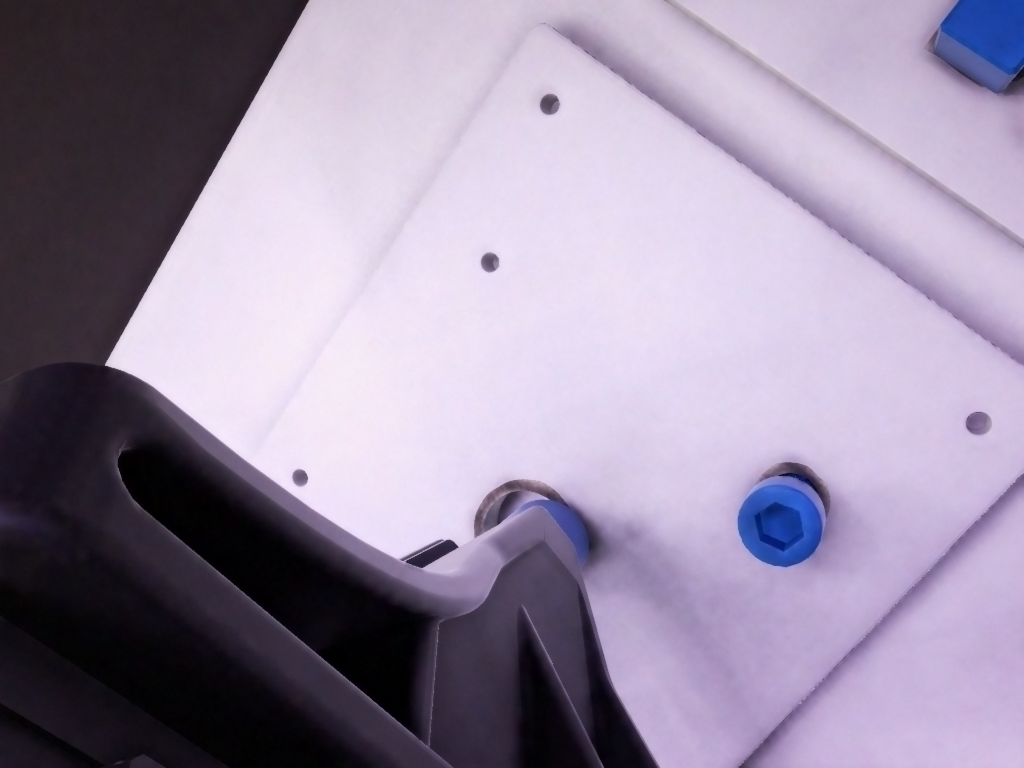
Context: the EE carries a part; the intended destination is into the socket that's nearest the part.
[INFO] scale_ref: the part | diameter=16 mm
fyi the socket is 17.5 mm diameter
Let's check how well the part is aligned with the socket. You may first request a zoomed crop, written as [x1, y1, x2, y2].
[430, 420, 700, 690]
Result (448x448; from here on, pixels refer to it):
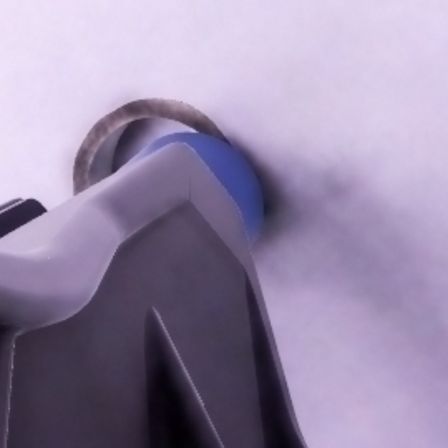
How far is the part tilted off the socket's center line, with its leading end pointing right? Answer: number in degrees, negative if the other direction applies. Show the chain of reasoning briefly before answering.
Leading end at [194, 201]
10 mm back along its center line: [169, 227]
If it were straight, that would be at [163, 225]
The difference has a component of 5.3 px right
At about 8.99 px/mm, that's 5.3 / 8.99 = 0.6 mm
Its tail end leans asin(0.6 / 10) = 3° that way, so its leading end points left
So: -3
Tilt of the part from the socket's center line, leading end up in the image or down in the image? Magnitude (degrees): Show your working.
Leading end at [194, 201]
10 mm back along its center line: [169, 227]
If it were straight, that would be at [163, 225]
The difference has a component of 2.0 px down in the image
At about 9.25 px/mm, that's 2.0 / 9.25 = 0.2 mm
Its tail end leans asin(0.2 / 10) = 1° that way, so its leading end points up in the image
So: up, 1°
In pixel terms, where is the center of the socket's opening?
[158, 193]
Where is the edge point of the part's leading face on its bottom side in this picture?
[194, 270]
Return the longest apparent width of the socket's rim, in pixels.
156 px
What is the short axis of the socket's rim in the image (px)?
140 px
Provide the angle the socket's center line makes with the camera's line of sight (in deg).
25°
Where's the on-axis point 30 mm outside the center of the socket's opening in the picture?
[53, 270]
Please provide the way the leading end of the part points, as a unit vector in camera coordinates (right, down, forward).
[0.30, -0.12, 0.95]
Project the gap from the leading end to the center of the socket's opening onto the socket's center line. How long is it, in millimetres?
2.9 mm
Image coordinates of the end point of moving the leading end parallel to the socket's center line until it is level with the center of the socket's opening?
[202, 194]
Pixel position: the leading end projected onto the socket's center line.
[149, 199]
